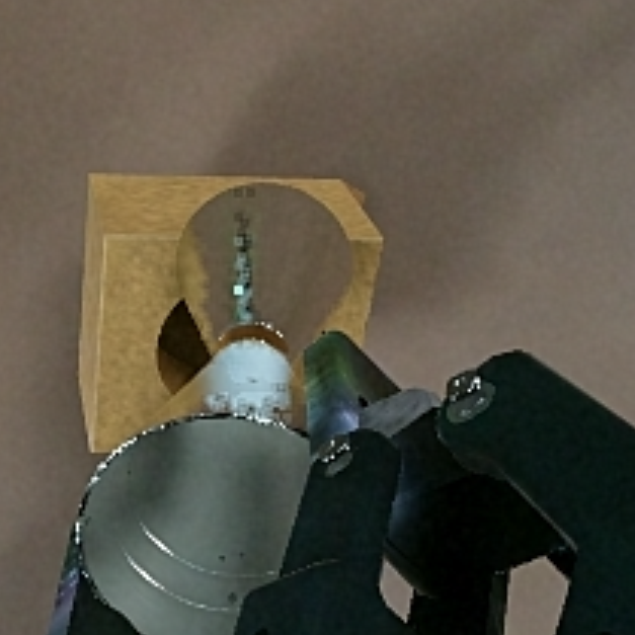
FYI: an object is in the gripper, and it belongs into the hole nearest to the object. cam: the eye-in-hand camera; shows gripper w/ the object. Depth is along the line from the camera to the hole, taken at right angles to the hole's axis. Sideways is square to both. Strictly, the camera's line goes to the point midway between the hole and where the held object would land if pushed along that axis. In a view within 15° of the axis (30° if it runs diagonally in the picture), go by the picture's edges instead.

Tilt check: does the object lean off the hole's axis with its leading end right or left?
Right
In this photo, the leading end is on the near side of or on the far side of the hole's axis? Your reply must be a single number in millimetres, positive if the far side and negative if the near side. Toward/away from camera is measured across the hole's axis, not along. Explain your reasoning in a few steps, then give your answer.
Leading end at (263,267), hole at (241,347)
Gap along the axis ≈ 7.1 mm
Pushed straight in, it lands at (257,254)
Its miss has a component of 78.7 px to the near side
Scale that way ≈ 3.33 px/mm
Offset = 78.7 / 3.33 = 23.6 mm
Final answer: -23.6
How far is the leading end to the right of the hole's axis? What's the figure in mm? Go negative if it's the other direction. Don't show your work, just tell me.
13.5
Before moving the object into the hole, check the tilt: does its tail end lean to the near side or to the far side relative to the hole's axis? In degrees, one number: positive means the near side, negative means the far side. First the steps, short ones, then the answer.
Leading end at (263,267)
50 mm back along its center line: (252,358)
If it were straight, that would be at (318,375)
The difference has a component of 36.7 px to the near side
At about 3.98 px/mm, that's 36.7 / 3.98 = 9.2 mm
Its tail end leans asin(9.2 / 50) = 11° that way, so its leading end points to the far side
Final answer: 11
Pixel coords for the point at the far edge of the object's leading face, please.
(292,342)
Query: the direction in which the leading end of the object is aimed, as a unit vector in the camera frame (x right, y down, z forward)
[0.11, -0.42, 0.90]
